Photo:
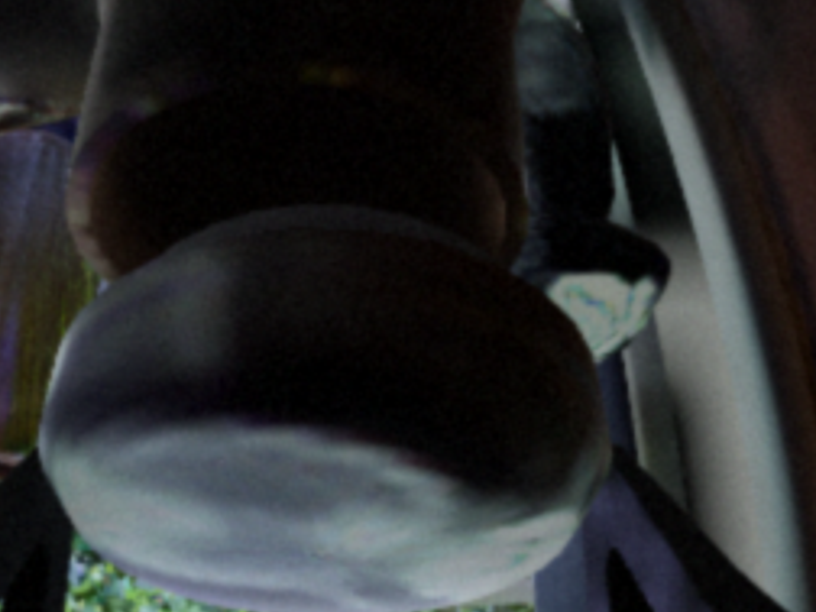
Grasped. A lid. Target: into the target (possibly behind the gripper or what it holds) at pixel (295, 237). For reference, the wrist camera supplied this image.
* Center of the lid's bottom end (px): [326, 357]
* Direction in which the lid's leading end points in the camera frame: [0.02, -0.83, 0.56]
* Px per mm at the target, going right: 5.8
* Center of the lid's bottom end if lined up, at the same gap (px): [289, 351]

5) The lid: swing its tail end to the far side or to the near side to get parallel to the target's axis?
Far side

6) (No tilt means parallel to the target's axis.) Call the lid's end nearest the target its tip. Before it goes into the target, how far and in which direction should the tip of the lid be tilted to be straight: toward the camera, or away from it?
9° toward the camera

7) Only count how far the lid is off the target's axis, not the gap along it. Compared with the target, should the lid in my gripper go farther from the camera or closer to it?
It should go closer to the camera.

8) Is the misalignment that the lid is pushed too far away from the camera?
Yes

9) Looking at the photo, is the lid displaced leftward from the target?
No

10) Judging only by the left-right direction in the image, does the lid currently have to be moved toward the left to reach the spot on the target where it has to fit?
Yes
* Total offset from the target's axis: 6.2 mm
